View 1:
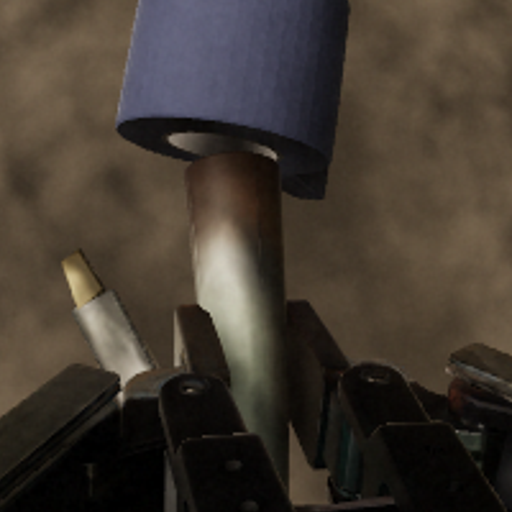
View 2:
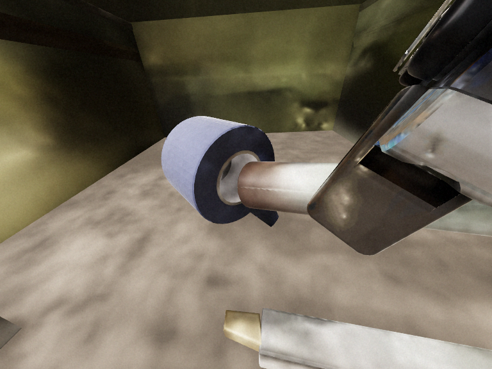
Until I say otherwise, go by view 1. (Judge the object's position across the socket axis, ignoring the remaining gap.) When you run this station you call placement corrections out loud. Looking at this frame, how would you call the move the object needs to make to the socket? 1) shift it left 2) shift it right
1
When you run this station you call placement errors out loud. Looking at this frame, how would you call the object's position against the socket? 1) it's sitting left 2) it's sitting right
2
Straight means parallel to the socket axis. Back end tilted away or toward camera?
toward
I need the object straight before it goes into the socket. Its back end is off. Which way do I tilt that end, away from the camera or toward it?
Away from the camera.
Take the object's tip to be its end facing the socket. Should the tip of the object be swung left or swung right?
It should be swung right.
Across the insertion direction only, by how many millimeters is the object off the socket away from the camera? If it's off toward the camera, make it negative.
+2.7 mm
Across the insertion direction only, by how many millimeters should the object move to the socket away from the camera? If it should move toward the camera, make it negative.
-2.7 mm
